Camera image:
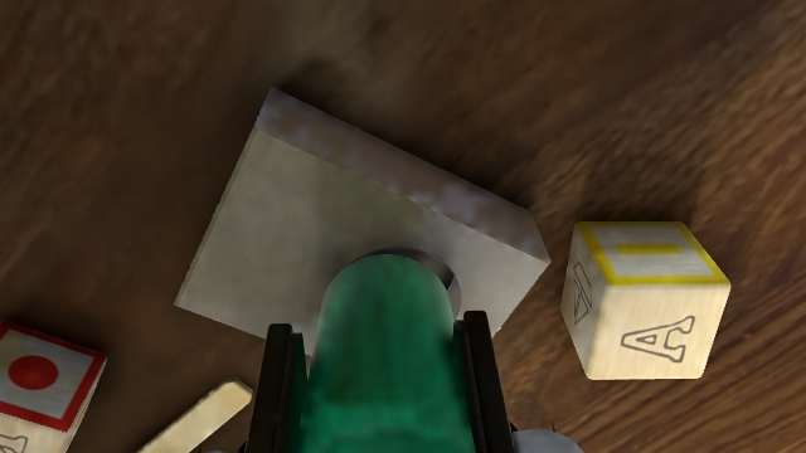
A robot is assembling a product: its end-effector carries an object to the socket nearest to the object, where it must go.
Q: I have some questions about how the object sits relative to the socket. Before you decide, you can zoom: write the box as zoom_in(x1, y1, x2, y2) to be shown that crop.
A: zoom_in(180, 83, 550, 453)
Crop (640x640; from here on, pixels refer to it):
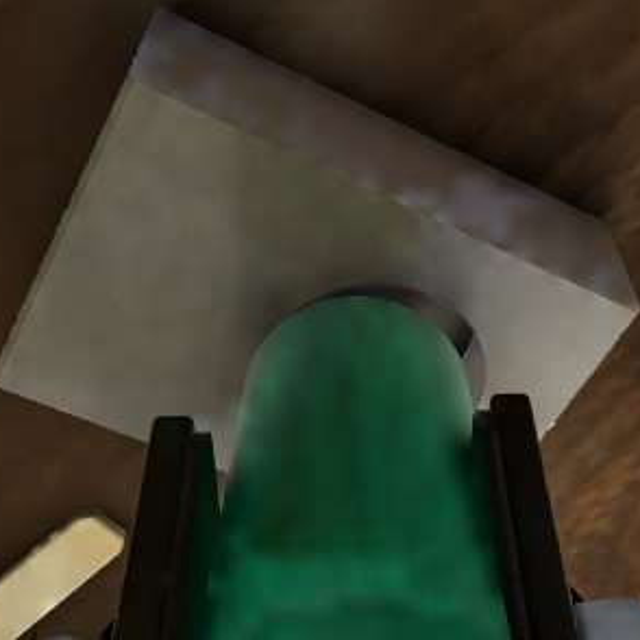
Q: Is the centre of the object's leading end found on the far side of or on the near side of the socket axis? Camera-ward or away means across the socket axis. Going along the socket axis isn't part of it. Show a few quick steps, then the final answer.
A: Leading end at (356, 395), socket at (374, 378)
Gap along the axis ≈ 5.8 mm
Pushed straight in, it lands at (355, 369)
Its miss has a component of 9.4 px to the near side
Scale that way ≈ 5.92 px/mm
Offset = 9.4 / 5.92 = 1.6 mm
Answer: near side
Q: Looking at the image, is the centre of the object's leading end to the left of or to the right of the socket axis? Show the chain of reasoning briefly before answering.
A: Leading end at (356, 395), socket at (374, 378)
Gap along the axis ≈ 5.8 mm
Pushed straight in, it lands at (355, 369)
Its miss has a component of 18.6 px left
Scale that way ≈ 7.34 px/mm
Offset = 18.6 / 7.34 = 2.5 mm
Answer: left
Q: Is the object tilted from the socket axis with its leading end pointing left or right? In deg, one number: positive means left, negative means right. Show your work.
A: Leading end at (356, 395)
30 mm back along its center line: (357, 531)
If it were straight, that would be at (359, 566)
The difference has a component of 0.6 px left
At about 9.27 px/mm, that's 0.6 / 9.27 = 0.1 mm
Its back end leans asin(0.1 / 30) = 0° that way
Answer: 0
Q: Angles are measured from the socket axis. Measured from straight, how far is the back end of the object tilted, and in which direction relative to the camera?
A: 9°, toward the camera
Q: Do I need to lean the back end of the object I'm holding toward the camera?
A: No.
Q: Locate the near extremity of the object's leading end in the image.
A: (352, 293)
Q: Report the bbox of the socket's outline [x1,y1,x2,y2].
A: [263, 284, 486, 463]
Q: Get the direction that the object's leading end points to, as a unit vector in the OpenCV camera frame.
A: [-0.03, -0.36, 0.93]
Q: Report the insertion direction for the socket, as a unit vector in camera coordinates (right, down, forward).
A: [-0.03, -0.51, 0.86]
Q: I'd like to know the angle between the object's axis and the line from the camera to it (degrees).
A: 29
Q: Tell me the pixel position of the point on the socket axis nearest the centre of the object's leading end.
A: (375, 404)
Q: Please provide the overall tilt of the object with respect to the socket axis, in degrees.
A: 9
